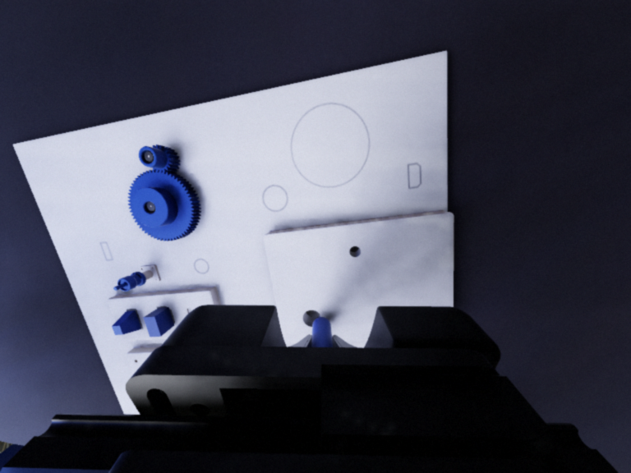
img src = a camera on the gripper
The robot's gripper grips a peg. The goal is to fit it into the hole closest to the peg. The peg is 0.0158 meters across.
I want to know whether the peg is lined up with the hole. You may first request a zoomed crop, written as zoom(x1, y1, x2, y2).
zoom(260, 290, 360, 390)
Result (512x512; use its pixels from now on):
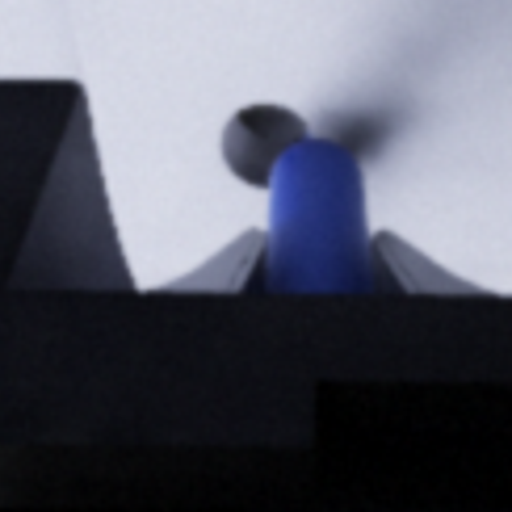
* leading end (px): (316, 182)
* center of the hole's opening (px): (268, 147)
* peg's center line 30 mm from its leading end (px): (319, 290)
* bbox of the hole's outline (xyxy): [221, 104, 315, 189]
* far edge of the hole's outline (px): (262, 188)
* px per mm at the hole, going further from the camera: 5.0
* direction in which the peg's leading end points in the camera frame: [0.02, -0.05, 1.00]
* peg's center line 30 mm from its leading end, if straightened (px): (301, 322)
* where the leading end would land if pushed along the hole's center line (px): (319, 158)
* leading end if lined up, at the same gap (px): (263, 170)

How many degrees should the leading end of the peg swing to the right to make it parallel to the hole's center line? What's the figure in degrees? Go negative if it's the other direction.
3.3

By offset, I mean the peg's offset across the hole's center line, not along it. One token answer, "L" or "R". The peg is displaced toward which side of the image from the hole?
R

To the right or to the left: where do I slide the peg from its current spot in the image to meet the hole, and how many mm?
To the left, 9 mm

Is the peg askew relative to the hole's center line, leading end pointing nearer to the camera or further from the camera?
further

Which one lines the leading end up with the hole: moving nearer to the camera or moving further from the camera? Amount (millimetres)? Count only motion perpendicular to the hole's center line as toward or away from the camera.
0 mm
